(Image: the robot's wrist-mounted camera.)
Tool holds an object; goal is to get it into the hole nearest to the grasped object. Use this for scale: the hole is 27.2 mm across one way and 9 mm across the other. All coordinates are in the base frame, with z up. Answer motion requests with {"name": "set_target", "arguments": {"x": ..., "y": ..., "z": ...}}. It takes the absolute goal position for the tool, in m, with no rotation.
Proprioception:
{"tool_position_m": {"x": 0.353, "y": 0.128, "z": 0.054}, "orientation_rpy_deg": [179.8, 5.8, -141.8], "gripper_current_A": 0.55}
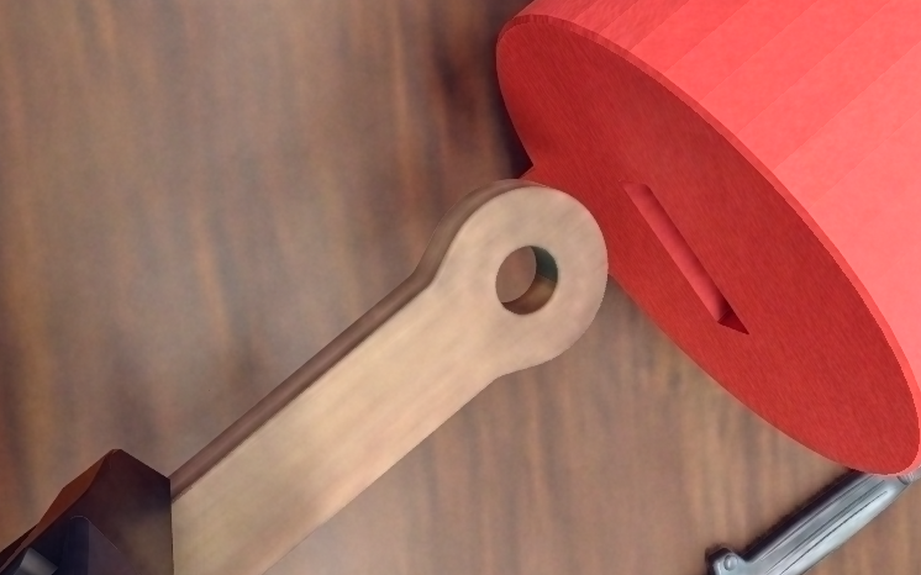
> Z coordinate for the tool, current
0.054
